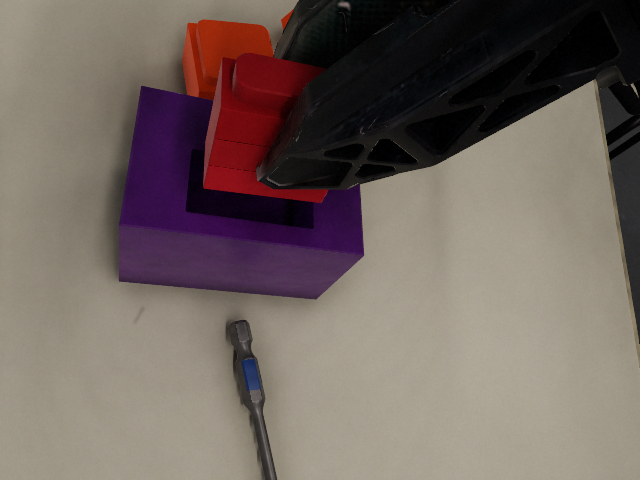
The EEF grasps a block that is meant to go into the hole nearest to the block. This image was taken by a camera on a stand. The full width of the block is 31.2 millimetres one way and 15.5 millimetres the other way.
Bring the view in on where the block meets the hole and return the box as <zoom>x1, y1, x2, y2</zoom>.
<zoom>140, 30, 380, 270</zoom>
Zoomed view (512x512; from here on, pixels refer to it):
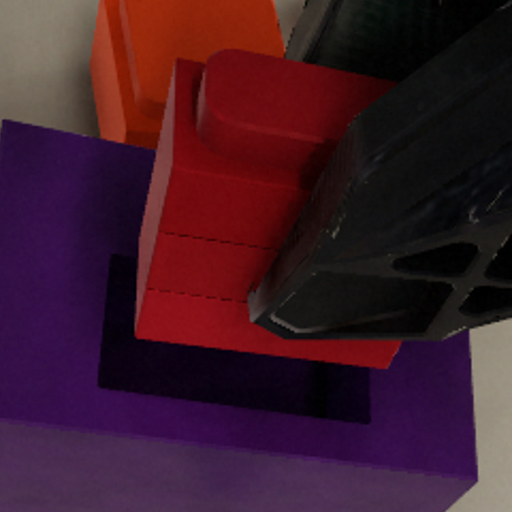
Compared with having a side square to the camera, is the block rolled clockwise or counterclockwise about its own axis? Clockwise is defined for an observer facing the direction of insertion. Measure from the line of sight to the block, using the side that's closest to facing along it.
Counterclockwise
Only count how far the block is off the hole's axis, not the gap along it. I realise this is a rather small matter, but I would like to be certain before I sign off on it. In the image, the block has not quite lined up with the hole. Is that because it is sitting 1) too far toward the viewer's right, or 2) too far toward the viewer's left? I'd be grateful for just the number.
1
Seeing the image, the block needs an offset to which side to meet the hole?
The left
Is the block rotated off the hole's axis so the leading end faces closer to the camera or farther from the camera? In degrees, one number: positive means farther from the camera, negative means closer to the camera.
-5
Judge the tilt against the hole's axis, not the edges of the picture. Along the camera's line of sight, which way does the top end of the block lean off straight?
Away from the camera
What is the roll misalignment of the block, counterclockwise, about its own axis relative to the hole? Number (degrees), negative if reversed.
1
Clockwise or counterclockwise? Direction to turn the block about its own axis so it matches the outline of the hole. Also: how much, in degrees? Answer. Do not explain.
Clockwise, 1 degree
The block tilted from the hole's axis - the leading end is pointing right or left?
Right
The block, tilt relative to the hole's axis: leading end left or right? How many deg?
Right, 3 degrees
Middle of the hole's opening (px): [241, 339]
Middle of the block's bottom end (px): [264, 304]
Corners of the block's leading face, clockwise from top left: [139, 236], [378, 273], [387, 370], [134, 339]
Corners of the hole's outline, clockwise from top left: [110, 252], [368, 297], [370, 425], [96, 387]
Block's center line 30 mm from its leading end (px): [329, 127]
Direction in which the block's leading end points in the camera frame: [-0.31, 0.49, 0.81]
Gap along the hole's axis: 9.3 mm
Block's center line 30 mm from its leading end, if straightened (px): [335, 152]
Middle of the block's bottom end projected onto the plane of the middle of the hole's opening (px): [247, 340]
